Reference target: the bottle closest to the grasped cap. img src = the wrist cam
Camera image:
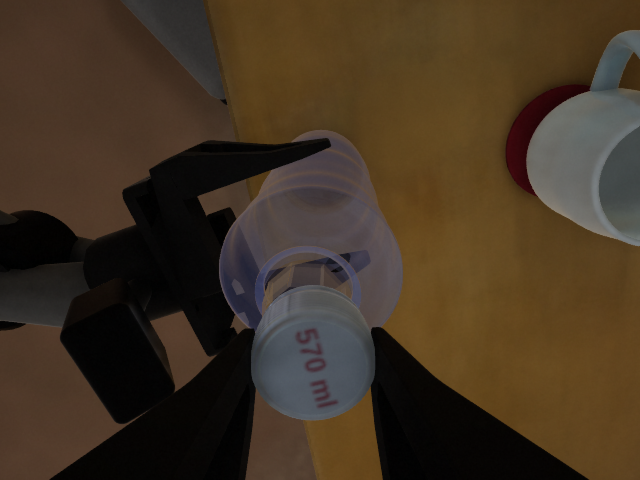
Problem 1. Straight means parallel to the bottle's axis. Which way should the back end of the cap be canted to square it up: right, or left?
It should be canted left.

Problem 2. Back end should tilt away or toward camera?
away

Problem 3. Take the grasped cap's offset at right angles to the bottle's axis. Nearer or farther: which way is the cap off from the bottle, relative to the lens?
Farther

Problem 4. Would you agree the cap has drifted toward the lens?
No

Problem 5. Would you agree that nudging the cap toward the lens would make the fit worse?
No

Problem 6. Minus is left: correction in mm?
-3.0 mm

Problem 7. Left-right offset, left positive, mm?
-3.0 mm
